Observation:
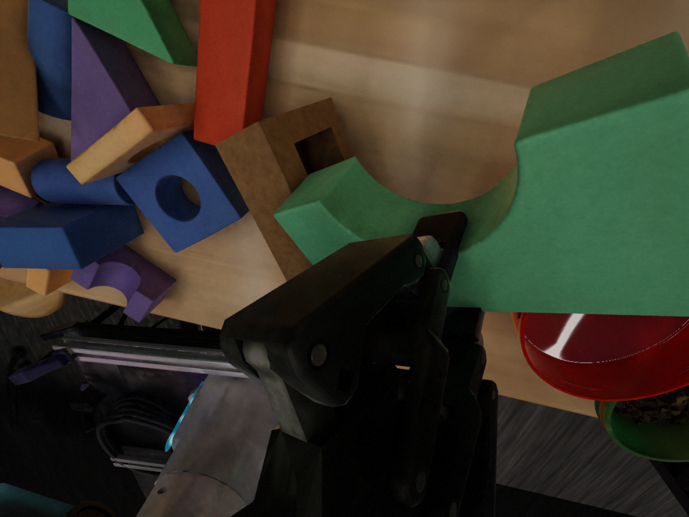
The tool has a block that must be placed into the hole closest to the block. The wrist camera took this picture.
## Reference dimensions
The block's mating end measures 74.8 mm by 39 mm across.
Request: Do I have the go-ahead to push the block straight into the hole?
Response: Not yet. Swing the block's back end 4.0° away from the viewer, pivoting on its leading end. Twist it 13.0° clockwise, as seen from its back end. Shift the block 30.1 mm toward the top of the picture and 25.2 mm away from the viewer. Then guide it straight in.
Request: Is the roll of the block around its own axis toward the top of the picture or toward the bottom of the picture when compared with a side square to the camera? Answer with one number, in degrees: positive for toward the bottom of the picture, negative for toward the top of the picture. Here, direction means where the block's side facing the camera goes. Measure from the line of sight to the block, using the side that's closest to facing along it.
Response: 36.0
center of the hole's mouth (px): [337, 191]
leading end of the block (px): [327, 243]
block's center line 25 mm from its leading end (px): [359, 238]
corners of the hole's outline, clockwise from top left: [293, 143], [331, 126], [371, 229], [343, 257]
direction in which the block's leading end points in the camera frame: [-0.73, 0.08, 0.68]
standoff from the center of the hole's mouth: 4.8 mm
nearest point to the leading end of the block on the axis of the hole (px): [343, 190]
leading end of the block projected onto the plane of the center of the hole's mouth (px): [322, 244]
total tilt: 4.2°
